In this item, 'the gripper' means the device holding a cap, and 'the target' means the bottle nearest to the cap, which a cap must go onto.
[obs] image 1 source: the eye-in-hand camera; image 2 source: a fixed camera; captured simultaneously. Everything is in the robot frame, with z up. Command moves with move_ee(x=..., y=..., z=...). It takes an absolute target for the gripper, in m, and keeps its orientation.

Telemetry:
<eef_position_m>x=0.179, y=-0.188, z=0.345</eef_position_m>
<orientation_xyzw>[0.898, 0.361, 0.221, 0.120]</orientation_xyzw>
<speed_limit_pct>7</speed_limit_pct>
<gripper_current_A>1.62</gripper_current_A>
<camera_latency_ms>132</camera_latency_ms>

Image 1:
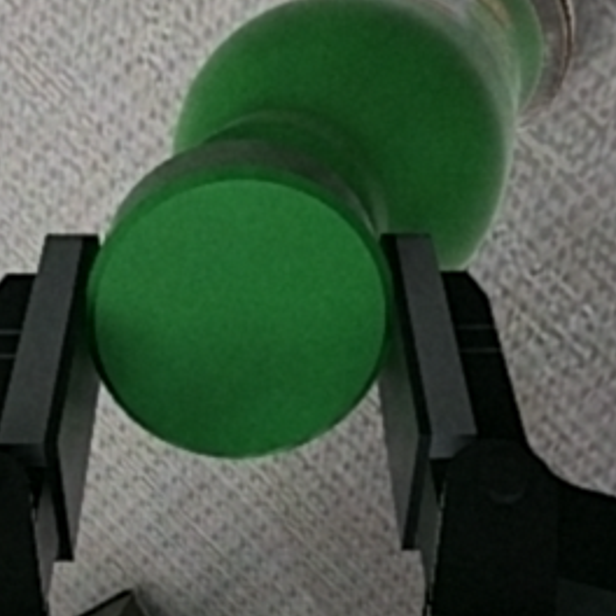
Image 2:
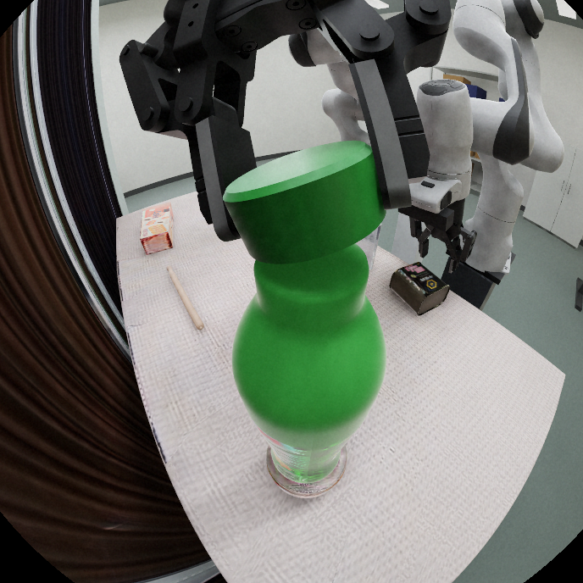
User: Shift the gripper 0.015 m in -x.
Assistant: move_ee(x=0.164, y=-0.188, z=0.345)
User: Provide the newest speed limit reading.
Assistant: 7%
